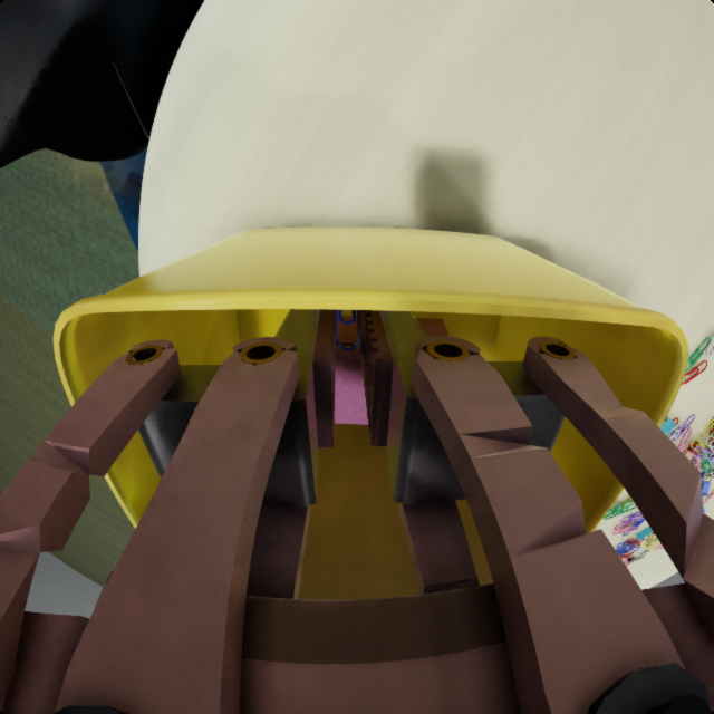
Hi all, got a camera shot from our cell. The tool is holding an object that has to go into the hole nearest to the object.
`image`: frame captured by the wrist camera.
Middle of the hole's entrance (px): (348, 344)
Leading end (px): (347, 350)
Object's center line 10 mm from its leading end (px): (347, 323)
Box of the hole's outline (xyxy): [333, 342, 362, 346]
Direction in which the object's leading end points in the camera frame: [-0.01, 0.88, 0.47]
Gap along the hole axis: 1 mm
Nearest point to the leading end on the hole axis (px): (348, 341)
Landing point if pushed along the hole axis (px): (347, 353)
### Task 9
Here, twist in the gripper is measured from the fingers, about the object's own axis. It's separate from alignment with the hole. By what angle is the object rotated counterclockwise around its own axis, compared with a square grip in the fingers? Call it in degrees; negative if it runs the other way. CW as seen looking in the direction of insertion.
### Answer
-21.5
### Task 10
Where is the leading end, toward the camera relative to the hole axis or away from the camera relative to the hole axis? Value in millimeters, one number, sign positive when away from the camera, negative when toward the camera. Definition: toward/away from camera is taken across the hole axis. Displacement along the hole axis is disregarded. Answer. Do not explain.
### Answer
-7
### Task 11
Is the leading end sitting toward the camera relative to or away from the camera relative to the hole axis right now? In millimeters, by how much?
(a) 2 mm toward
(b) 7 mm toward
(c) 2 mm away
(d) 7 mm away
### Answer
b
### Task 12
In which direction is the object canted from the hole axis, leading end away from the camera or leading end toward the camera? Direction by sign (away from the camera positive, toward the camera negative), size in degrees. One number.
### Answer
0.0
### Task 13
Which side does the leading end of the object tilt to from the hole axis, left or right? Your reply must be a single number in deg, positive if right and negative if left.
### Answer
-0.4
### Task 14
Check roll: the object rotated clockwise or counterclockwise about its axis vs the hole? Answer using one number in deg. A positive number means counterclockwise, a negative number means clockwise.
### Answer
-15.7
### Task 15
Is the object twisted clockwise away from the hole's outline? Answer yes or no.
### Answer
Yes
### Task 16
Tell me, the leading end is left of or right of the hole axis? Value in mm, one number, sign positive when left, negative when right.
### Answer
0
